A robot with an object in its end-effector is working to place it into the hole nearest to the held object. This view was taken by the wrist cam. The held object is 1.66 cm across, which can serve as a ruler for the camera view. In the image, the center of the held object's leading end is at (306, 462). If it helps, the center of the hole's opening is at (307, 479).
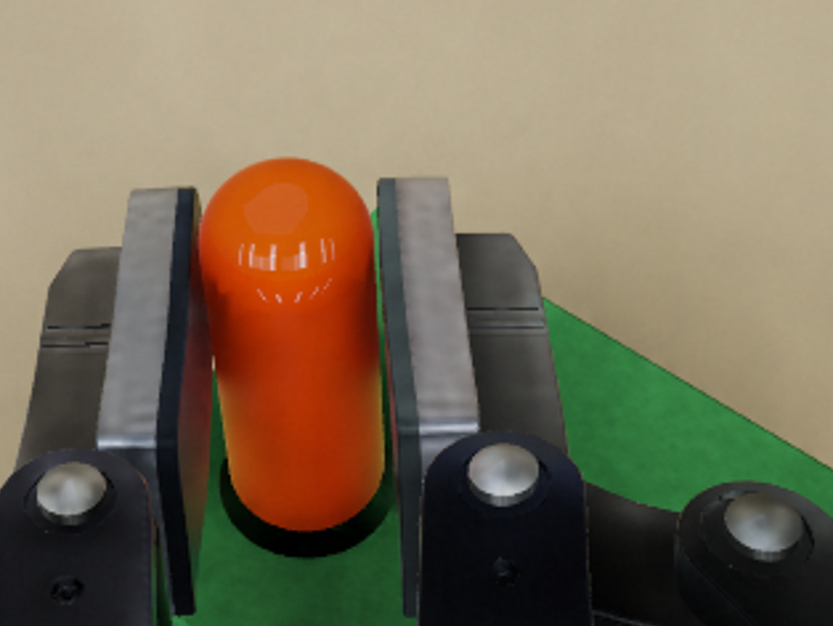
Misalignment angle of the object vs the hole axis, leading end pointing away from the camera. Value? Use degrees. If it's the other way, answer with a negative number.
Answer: +4
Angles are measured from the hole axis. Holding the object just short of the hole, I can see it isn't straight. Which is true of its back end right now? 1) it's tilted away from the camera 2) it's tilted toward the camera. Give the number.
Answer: 2
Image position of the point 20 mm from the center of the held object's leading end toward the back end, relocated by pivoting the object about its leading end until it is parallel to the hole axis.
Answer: (300, 355)
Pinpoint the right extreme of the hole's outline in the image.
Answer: (397, 473)
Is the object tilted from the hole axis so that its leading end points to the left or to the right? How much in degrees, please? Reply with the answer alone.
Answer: 1° right
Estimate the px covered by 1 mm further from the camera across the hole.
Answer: 7.9
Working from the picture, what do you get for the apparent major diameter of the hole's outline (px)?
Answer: 178
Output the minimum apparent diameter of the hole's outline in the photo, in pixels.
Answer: 153
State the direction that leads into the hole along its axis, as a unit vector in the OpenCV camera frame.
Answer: [0.04, 0.64, 0.77]
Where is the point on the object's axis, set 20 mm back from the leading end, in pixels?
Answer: (297, 366)
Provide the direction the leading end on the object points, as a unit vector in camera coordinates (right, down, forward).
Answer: [0.05, 0.59, 0.81]
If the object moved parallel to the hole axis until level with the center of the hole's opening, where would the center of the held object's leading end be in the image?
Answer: (307, 478)
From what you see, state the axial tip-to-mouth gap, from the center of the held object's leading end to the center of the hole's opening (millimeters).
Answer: 3.2
